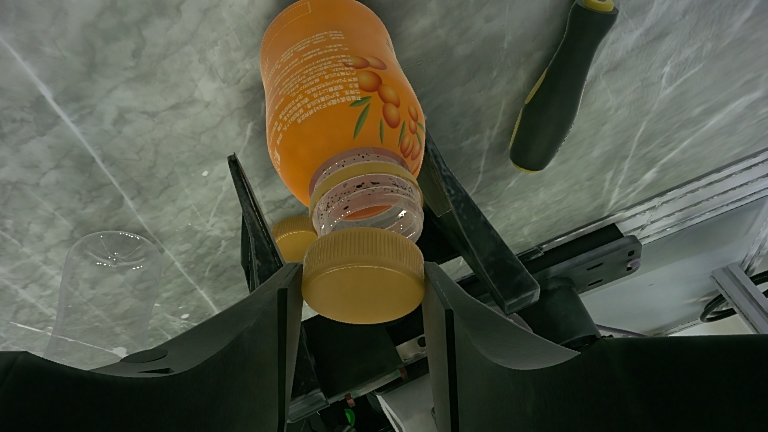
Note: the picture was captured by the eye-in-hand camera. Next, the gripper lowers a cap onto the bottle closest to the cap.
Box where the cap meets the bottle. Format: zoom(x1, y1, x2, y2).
zoom(230, 180, 450, 400)
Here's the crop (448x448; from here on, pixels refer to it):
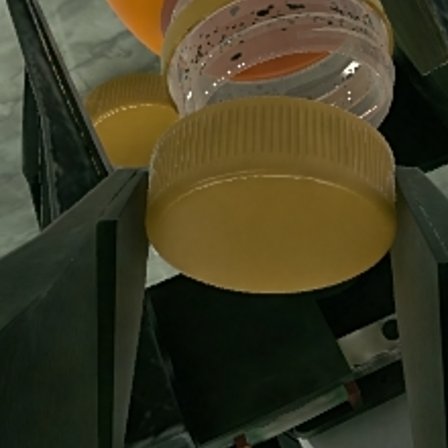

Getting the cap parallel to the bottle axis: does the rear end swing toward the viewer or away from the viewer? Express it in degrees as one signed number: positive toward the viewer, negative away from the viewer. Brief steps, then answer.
If it were straight, the cap would be seen about 58° from end-on
It's seen about 56° from end-on
Its rear end leans 58 - 56 = 2° toward the viewer, so its leading end points away from the viewer
Answer: -2

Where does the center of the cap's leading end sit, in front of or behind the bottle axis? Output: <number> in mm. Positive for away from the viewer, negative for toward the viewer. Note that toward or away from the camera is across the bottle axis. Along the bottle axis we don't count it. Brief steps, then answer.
Leading end at (273, 171), bottle at (293, 115)
Gap along the axis ≈ 5.5 mm
Pushed straight on, it lands at (266, 144)
Its miss has a component of 21.5 px away from the viewer
Scale that way ≈ 3.41 px/mm
Offset = 21.5 / 3.41 = 6.3 mm
Answer: 6.3

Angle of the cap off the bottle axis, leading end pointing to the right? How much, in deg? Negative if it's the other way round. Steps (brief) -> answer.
Leading end at (273, 171)
10 mm back along its center line: (272, 223)
If it were straight, that would be at (285, 222)
The difference has a component of 12.8 px to the left
At about 6.28 px/mm, that's 12.8 / 6.28 = 2.0 mm
Its rear end leans asin(2.0 / 10) = 12° that way, so its leading end points to the right
Answer: 12
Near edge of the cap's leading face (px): (253, 95)
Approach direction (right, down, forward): [-0.22, -0.76, 0.61]
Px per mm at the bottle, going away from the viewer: 3.5
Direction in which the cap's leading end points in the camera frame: [-0.02, -0.76, 0.65]
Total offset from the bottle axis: 8.4 mm
